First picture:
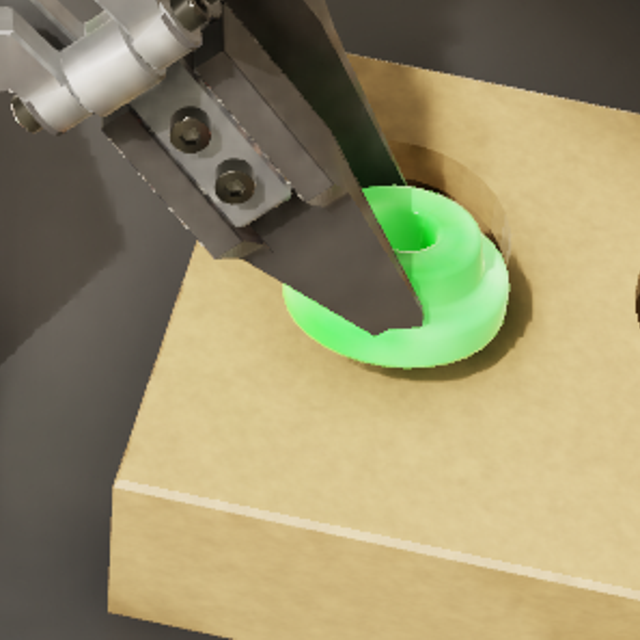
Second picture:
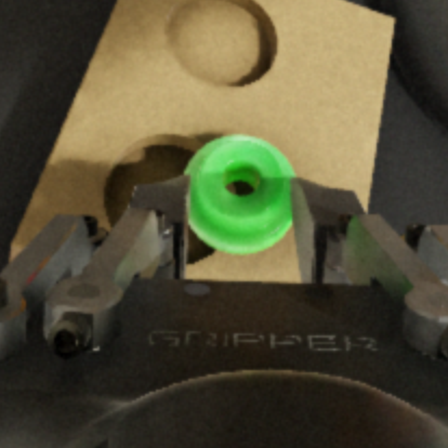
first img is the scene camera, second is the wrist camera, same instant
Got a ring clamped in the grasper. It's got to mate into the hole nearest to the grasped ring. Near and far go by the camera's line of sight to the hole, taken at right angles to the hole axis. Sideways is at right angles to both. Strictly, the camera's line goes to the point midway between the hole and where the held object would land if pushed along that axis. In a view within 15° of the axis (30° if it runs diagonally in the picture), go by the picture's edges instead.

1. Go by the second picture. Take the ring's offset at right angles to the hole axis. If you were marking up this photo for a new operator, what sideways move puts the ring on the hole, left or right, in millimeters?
Left, 16.5 mm
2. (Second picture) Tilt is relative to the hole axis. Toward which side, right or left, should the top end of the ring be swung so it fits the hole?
right
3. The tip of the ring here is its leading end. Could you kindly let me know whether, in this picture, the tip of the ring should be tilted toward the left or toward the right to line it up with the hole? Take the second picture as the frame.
The tip should be tilted toward the left.
